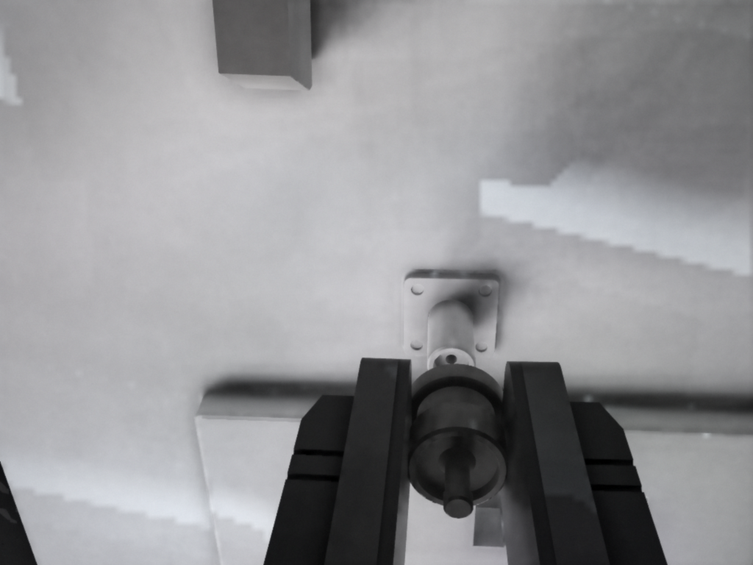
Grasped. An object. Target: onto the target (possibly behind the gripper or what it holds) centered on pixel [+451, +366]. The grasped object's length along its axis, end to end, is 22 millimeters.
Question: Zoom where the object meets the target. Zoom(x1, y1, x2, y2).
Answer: zoom(300, 255, 610, 565)
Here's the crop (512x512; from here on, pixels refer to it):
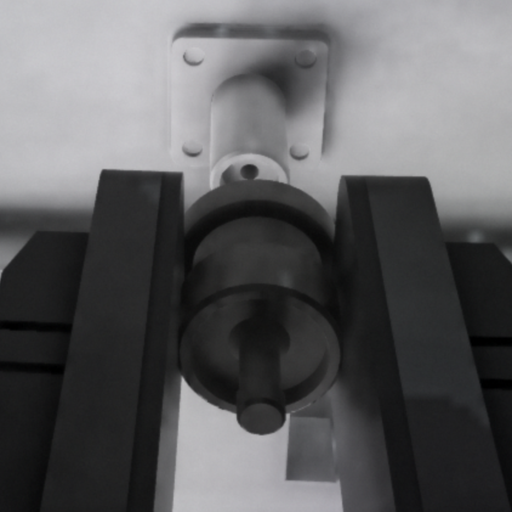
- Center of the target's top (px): (249, 184)
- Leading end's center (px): (256, 245)
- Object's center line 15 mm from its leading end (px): (259, 355)
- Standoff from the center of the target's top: 15.0 mm
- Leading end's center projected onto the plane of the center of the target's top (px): (253, 150)

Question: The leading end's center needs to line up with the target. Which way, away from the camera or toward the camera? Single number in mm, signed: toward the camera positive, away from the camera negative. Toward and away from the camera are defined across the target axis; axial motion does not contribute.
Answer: -4.3

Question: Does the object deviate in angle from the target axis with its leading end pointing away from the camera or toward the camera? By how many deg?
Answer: Away, 4 degrees

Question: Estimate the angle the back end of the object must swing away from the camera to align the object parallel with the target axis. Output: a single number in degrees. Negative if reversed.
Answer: +4

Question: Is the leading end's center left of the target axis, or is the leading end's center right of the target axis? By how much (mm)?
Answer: Right, 0.5 mm
